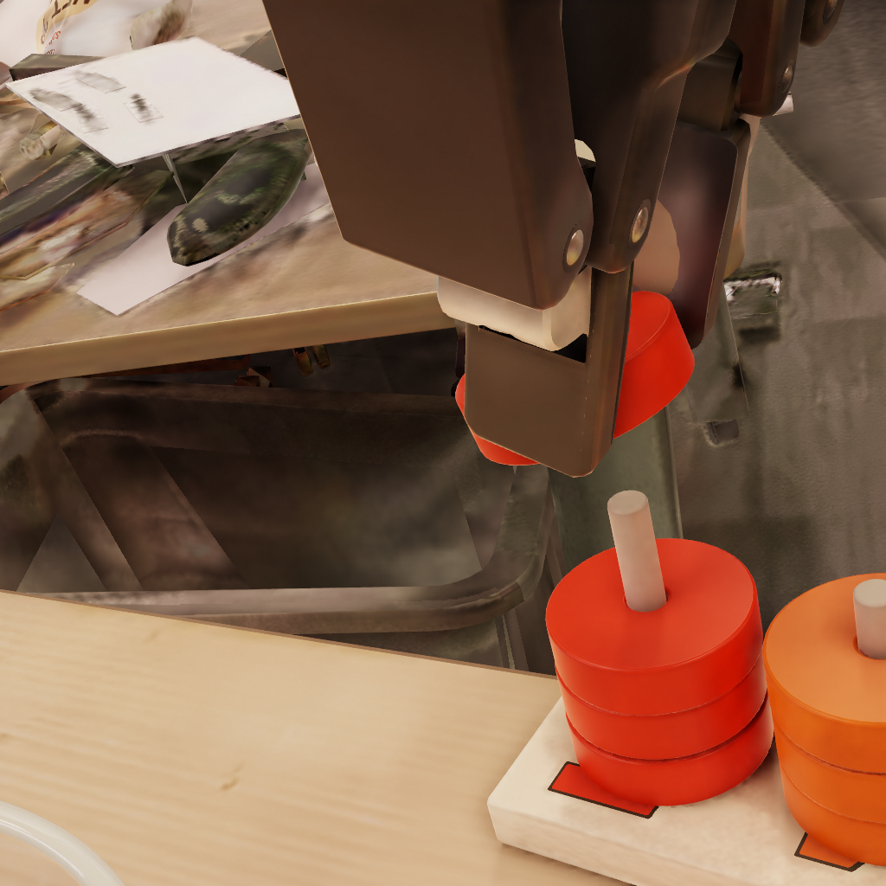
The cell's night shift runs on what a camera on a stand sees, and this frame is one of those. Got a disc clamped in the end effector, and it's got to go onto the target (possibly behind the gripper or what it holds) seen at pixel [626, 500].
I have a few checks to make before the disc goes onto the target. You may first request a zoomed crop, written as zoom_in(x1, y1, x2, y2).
zoom_in(390, 260, 760, 630)
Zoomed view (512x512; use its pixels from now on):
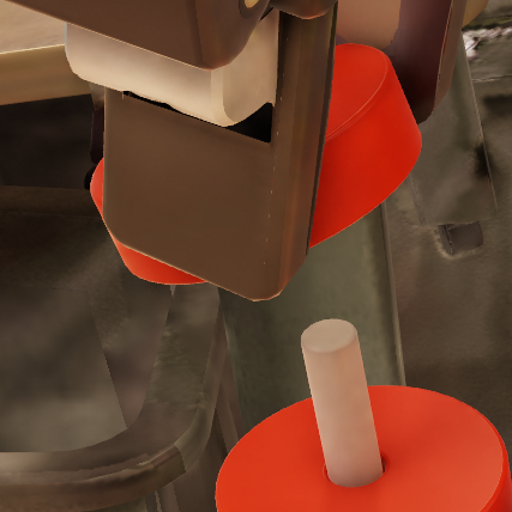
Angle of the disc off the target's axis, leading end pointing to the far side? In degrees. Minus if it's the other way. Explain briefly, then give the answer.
If it were straight, the disc would be seen about 61° from end-on
It's seen about 68° from end-on
Its top leans 68 - 61 = 7° to the far side, so its leading end points to the near side
Final answer: -7
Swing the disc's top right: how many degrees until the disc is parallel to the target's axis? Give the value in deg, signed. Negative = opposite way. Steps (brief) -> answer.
Leading end at (271, 198)
10 mm back along its center line: (237, 123)
If it were straight, that would be at (255, 122)
The difference has a component of 18.2 px left
At about 8.92 px/mm, that's 18.2 / 8.92 = 2.0 mm
Its top leans asin(2.0 / 10) = 12° that way, so its leading end points right
Final answer: 12
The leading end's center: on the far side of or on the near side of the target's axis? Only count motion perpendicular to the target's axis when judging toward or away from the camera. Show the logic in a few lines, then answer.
Leading end at (271, 198), target at (327, 333)
Gap along the axis ≈ 20.6 mm
Pushed straight on, it lands at (301, 344)
Its miss has a component of 6.2 px to the near side
Scale that way ≈ 4.6 px/mm
Offset = 6.2 / 4.6 = 1.3 mm
Final answer: near side
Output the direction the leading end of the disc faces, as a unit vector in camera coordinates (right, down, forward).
[0.42, 0.84, 0.35]
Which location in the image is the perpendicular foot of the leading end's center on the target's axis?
(298, 186)
